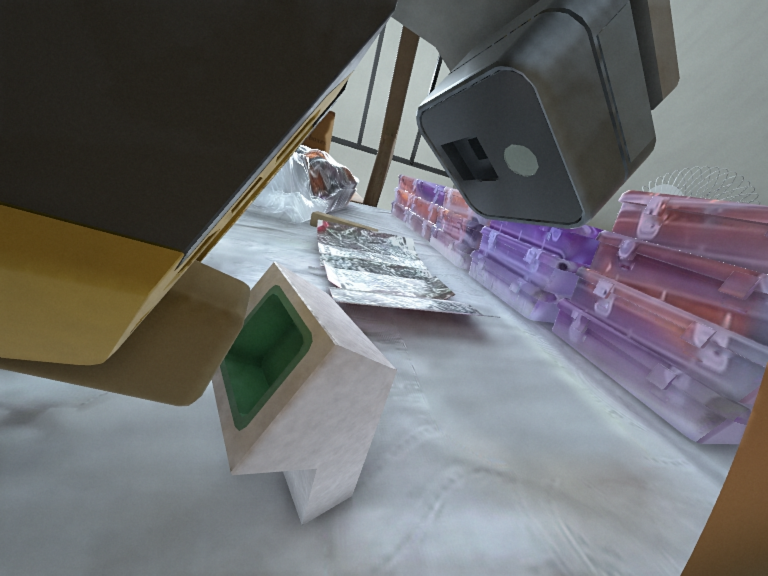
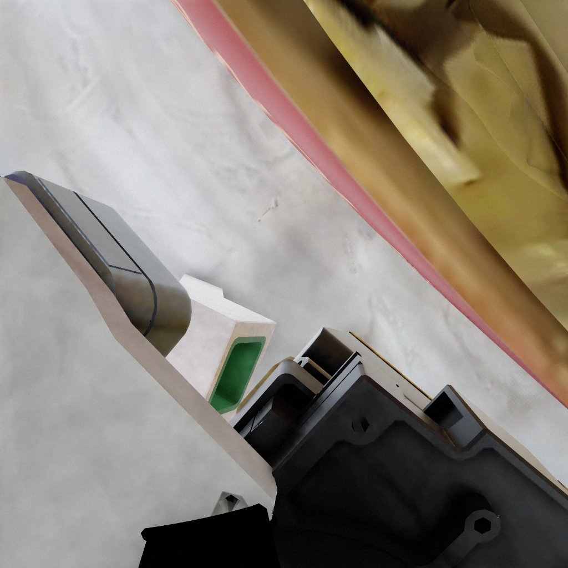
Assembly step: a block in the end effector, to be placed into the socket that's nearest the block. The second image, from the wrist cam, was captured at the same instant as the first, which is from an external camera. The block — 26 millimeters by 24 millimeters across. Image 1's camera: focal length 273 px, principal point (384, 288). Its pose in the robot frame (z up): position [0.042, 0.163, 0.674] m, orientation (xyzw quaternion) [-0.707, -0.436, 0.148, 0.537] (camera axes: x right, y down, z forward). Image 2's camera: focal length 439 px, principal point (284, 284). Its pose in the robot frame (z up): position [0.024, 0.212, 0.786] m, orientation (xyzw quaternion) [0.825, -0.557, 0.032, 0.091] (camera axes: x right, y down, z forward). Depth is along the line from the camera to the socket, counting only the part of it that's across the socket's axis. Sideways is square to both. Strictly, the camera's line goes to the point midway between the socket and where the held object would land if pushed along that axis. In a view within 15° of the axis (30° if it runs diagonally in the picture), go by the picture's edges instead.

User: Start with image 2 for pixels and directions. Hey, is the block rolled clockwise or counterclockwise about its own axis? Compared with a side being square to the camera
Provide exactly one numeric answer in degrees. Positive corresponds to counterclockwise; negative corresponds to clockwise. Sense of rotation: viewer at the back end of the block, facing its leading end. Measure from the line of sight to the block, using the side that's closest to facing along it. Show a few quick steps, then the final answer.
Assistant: Across its leading end, its midline runs from (241, 404) to (283, 357)
Square to the camera, that would run from (239, 405) to (284, 357)
So it's rolled about 19° counterclockwise
=> +19

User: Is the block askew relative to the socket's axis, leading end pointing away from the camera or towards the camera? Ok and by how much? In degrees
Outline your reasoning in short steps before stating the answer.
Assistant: If it were straight, the block would be seen about 72° from end-on
It's seen about 86° from end-on
Its back end leans 86 - 72 = 14° away from the camera, so its leading end points towards the camera
=> towards, 14°
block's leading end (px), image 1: (228, 339)
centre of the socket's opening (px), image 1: (259, 348)
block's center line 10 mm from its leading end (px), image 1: (184, 324)
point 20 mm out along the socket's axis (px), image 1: (187, 325)
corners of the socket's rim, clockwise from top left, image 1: (273, 290), (306, 342), (241, 422), (222, 352)
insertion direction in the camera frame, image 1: [0.52, 0.43, 0.74]
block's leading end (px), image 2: (262, 381)
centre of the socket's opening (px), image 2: (236, 375)
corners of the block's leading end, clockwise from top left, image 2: (276, 361), (290, 353), (250, 397), (231, 412)
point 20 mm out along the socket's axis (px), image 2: (280, 399)
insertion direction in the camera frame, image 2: [-0.86, -0.37, 0.36]
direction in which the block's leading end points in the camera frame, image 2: [-0.73, -0.66, 0.19]
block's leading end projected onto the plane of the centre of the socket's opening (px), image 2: (238, 368)
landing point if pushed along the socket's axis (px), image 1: (266, 351)

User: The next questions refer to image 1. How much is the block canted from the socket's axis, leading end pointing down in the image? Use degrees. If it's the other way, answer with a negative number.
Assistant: +1
